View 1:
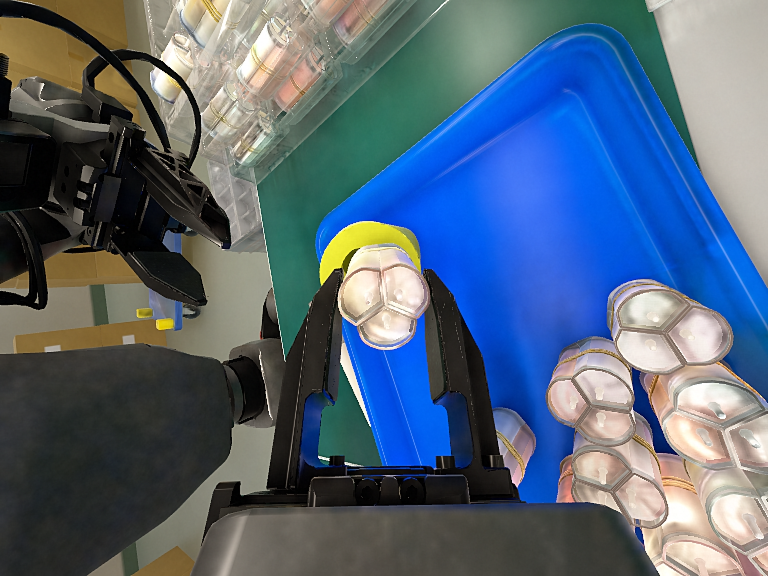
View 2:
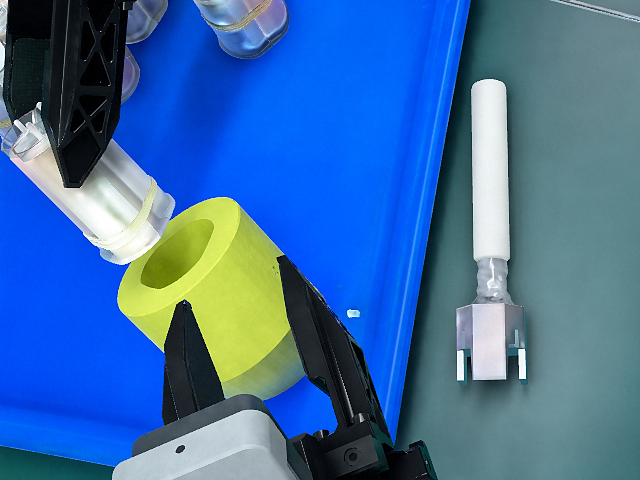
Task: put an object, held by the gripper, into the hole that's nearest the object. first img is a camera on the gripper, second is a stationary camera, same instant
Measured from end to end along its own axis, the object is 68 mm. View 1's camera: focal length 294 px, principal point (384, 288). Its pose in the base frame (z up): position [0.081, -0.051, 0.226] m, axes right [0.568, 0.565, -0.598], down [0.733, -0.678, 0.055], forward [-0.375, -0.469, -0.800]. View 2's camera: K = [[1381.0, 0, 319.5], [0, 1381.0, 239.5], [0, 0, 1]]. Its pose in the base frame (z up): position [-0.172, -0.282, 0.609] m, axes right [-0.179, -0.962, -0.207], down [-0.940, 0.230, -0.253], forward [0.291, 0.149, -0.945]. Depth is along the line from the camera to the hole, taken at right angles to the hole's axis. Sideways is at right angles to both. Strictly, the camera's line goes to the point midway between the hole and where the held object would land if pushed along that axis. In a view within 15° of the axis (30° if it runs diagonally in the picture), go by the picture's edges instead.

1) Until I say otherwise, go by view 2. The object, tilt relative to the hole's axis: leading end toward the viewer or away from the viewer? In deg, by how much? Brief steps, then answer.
Leading end at (138, 230)
50 mm back along its center line: (58, 148)
If it were straight, that would be at (56, 145)
The difference has a component of 2.7 px toward the viewer
At about 0.78 px/mm, that's 2.7 / 0.78 = 3.5 mm
Its rear end leans asin(3.5 / 50) = 4° that way, so its leading end points away from the viewer
=> 4° away
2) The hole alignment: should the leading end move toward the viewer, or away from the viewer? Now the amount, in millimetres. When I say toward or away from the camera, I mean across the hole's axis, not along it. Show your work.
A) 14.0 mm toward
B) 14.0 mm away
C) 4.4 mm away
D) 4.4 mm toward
Leading end at (138, 230), hole at (177, 254)
Gap along the axis ≈ 17.7 mm
Pushed straight in, it lands at (166, 258)
Its miss has a component of 4.3 px away from the viewer
Scale that way ≈ 0.98 px/mm
Offset = 4.3 / 0.98 = 4.4 mm
=> D
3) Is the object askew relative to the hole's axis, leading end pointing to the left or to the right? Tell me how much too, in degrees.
0°
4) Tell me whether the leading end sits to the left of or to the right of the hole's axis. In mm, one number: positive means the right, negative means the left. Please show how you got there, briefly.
Leading end at (138, 230), hole at (177, 254)
Gap along the axis ≈ 17.7 mm
Pushed straight in, it lands at (166, 258)
Its miss has a component of 10.4 px to the left
Scale that way ≈ 2.42 px/mm
Offset = 10.4 / 2.42 = 4.3 mm
=> -4.3
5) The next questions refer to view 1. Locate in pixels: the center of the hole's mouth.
(371, 274)
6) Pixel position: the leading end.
(381, 274)
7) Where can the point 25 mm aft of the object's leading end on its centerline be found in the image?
(382, 283)
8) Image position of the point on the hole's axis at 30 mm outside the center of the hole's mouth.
(374, 285)
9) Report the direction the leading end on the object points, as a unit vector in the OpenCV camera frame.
[-0.03, -0.23, 0.97]
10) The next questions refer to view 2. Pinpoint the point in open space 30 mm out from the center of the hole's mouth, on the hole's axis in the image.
(129, 205)
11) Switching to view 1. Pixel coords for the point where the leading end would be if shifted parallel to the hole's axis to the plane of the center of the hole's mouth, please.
(378, 268)
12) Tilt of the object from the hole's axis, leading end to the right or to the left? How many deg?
4° right
